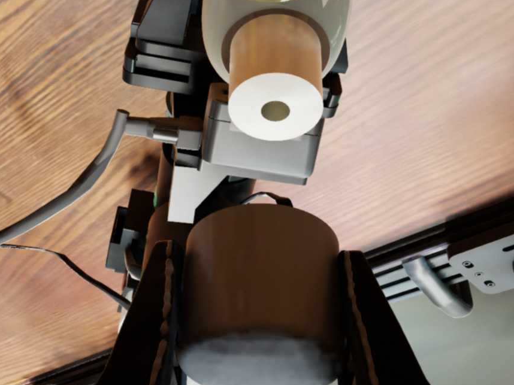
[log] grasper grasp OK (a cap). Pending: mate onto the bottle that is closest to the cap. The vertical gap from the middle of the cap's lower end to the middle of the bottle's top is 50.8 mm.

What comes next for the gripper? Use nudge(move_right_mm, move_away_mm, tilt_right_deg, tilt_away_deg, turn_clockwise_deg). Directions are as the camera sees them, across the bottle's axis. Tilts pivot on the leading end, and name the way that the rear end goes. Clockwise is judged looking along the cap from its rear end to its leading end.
nudge(2.8, 9.3, 0, 1, 0)
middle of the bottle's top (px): (275, 111)
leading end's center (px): (262, 249)
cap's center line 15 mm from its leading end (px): (261, 313)
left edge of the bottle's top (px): (227, 111)
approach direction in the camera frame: [0.05, -0.77, 0.64]
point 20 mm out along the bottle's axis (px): (275, 166)
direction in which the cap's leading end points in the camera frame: [0.05, -0.75, 0.66]
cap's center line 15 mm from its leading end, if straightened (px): (261, 314)
